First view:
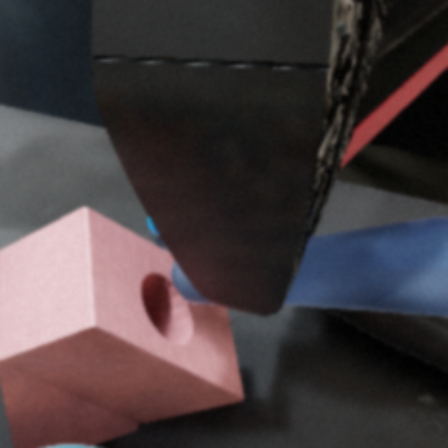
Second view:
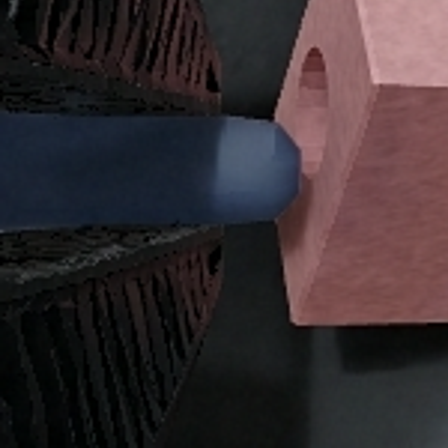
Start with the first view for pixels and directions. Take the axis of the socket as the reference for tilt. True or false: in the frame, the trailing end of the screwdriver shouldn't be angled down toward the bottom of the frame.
True
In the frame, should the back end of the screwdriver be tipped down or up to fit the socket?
up
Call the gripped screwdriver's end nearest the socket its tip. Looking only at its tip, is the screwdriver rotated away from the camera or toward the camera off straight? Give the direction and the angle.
Toward the camera, 6.5°
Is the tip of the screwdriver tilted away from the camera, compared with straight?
No
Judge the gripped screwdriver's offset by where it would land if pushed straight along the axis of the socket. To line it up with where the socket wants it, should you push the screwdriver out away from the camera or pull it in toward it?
Pull in
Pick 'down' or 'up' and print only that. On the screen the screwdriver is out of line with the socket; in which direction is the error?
up
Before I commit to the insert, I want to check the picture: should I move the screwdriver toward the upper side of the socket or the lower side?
Move it toward the lower side in the picture.
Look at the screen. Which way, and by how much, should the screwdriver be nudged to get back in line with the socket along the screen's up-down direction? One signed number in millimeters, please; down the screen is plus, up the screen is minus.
+4.4 mm
